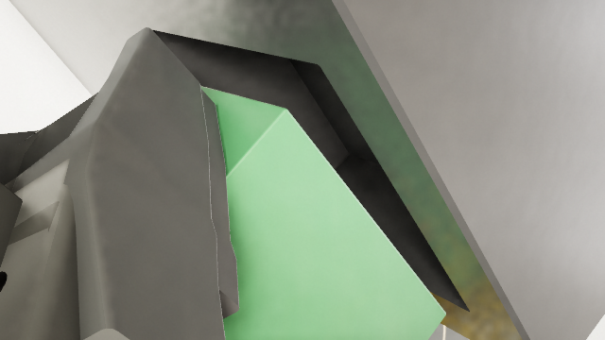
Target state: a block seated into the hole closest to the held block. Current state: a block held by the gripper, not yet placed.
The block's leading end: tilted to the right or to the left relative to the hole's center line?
Left

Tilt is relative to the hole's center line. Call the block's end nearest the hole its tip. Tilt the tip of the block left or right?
Right

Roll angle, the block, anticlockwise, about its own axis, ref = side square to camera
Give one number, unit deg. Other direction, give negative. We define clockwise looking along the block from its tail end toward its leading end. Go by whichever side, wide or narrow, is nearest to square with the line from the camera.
-35.3

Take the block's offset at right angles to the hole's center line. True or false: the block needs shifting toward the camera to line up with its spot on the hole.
True

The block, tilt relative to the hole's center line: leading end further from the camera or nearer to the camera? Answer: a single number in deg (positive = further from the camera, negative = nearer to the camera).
-1.0

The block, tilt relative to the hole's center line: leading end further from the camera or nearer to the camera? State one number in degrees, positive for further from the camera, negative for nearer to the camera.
-1.0

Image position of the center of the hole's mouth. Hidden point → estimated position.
(299, 163)

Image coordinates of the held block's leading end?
(283, 185)

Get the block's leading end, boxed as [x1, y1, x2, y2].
[132, 66, 447, 313]

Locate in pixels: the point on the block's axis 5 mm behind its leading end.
(258, 214)

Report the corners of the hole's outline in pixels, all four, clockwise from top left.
(143, 27), (319, 64), (470, 312), (288, 218)

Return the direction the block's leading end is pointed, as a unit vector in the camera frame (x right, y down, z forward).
[0.62, -0.74, 0.26]

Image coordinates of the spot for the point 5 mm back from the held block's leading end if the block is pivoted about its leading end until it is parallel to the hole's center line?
(257, 212)

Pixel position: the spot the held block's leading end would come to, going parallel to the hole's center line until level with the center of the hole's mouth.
(300, 167)
